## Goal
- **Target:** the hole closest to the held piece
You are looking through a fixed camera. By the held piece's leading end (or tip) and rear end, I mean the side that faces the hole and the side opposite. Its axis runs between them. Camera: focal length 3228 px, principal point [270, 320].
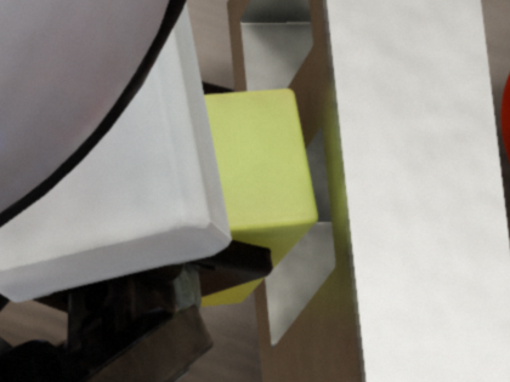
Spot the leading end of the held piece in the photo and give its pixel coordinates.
[269, 198]
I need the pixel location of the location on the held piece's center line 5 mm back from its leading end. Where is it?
[247, 201]
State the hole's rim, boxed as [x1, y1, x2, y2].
[259, 125, 336, 350]
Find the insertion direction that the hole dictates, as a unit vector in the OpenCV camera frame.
[0.97, -0.02, 0.23]
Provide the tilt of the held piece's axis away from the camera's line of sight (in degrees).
72
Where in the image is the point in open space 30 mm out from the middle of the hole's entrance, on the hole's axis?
[158, 244]
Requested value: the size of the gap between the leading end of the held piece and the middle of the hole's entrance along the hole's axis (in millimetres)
5.3
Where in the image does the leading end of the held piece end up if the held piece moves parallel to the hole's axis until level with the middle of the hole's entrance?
[293, 198]
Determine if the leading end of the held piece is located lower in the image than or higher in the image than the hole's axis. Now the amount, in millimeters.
9.3 mm higher
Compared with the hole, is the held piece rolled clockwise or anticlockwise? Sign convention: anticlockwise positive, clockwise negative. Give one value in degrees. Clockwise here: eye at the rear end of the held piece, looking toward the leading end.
-1
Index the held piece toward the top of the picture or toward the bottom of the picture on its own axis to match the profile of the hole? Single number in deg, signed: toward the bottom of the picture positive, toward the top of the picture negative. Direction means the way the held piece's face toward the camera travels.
-1
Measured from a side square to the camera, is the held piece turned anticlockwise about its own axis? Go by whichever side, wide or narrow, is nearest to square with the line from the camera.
yes
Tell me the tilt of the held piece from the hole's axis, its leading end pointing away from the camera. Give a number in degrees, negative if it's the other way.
4
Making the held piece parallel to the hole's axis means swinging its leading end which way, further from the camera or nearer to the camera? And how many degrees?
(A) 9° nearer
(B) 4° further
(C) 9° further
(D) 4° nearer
D
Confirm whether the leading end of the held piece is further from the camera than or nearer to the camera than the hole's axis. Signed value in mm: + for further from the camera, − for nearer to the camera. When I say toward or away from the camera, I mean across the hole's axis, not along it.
1.9
